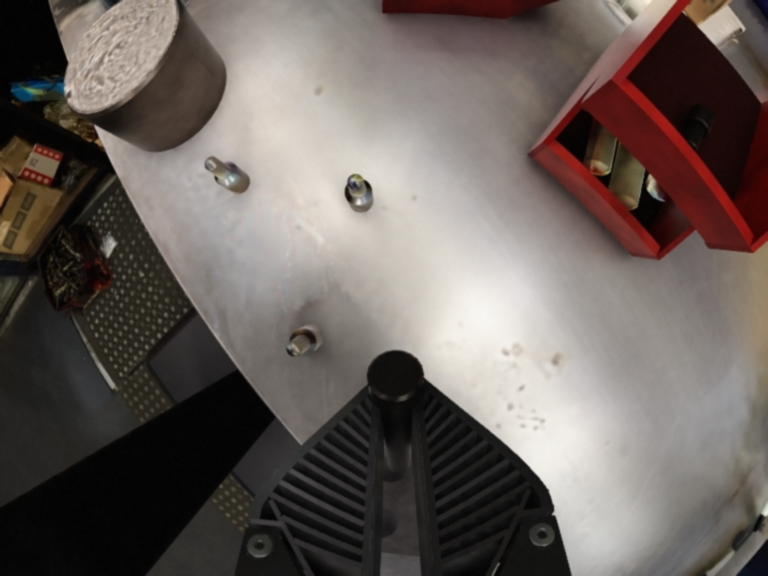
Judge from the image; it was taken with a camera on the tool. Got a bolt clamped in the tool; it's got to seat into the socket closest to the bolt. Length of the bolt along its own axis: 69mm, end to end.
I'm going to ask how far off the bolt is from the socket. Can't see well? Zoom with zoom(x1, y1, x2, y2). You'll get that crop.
zoom(340, 390, 460, 510)
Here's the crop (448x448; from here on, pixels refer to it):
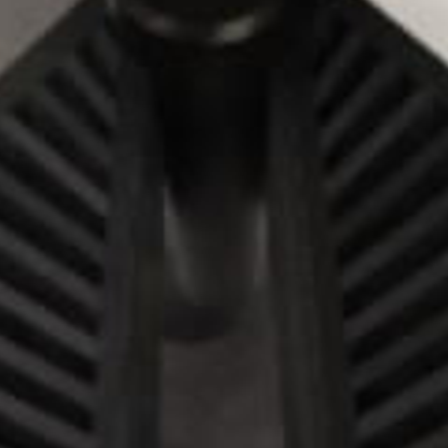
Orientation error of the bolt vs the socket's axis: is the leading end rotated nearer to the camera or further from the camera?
Further
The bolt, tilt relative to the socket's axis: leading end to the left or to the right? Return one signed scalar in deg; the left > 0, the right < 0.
-2
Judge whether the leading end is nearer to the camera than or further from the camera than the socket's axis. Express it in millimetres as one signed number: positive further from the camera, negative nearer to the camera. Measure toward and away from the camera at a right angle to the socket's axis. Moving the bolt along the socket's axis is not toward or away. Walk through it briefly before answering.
Leading end at (221, 275), socket at (187, 294)
Gap along the axis ≈ 3.5 mm
Pushed straight in, it lands at (219, 297)
Its miss has a component of 1.5 px nearer to the camera
Scale that way ≈ 7.31 px/mm
Offset = 1.5 / 7.31 = 0.2 mm
Final answer: -0.2
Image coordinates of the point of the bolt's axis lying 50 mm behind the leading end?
(212, 74)
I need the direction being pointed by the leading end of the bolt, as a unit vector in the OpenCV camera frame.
[0.05, 0.68, 0.73]
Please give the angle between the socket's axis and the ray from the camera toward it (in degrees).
40°
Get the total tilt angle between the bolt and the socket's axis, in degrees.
26°
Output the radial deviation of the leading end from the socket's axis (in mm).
3.3 mm
